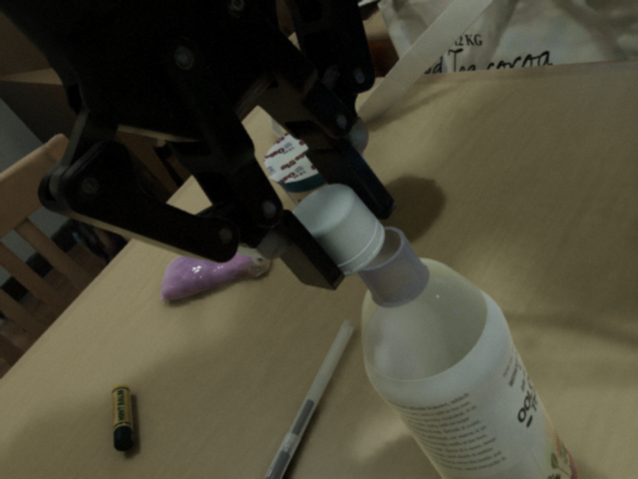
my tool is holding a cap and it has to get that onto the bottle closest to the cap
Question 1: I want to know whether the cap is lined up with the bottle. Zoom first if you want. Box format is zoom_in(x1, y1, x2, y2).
zoom_in(270, 180, 420, 330)
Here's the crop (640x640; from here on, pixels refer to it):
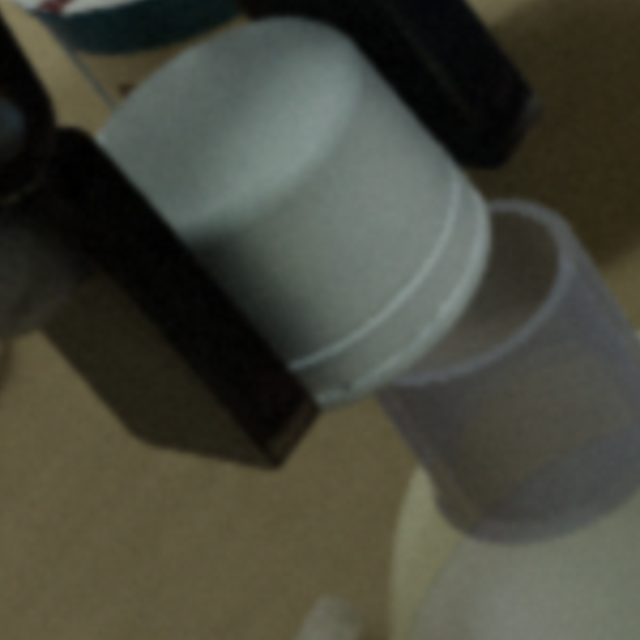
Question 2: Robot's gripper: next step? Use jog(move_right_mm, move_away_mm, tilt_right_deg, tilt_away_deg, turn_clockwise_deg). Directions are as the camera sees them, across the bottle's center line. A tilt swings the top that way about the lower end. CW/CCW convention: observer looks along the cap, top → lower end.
jog(8.8, 2.8, 4, -1, 0)
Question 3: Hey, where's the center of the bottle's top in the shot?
(454, 290)
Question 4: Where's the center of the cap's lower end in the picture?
(347, 294)
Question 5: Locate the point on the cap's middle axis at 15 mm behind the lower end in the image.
(265, 186)
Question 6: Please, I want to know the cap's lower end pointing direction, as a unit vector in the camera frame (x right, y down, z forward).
[0.52, 0.66, 0.54]
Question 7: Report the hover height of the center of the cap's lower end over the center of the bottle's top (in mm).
8
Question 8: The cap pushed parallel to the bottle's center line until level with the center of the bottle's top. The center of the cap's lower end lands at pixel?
(384, 353)
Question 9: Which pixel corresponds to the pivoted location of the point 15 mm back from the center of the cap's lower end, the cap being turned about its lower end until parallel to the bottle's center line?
(275, 181)
